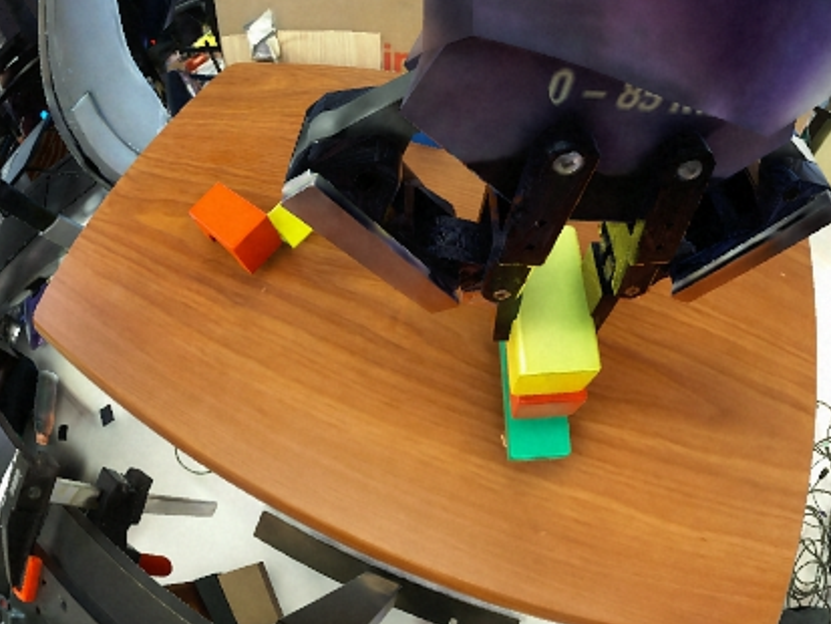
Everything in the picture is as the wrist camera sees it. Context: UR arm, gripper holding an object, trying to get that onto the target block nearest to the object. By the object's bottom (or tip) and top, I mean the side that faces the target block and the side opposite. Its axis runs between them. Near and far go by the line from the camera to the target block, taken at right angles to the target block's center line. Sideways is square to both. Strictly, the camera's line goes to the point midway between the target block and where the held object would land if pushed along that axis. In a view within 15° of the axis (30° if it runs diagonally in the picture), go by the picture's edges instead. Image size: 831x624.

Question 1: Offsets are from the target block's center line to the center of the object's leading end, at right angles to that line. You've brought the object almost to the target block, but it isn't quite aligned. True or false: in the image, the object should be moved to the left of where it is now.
False
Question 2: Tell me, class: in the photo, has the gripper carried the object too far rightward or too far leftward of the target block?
It has carried it too far leftward.
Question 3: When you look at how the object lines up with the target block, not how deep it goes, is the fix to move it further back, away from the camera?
No
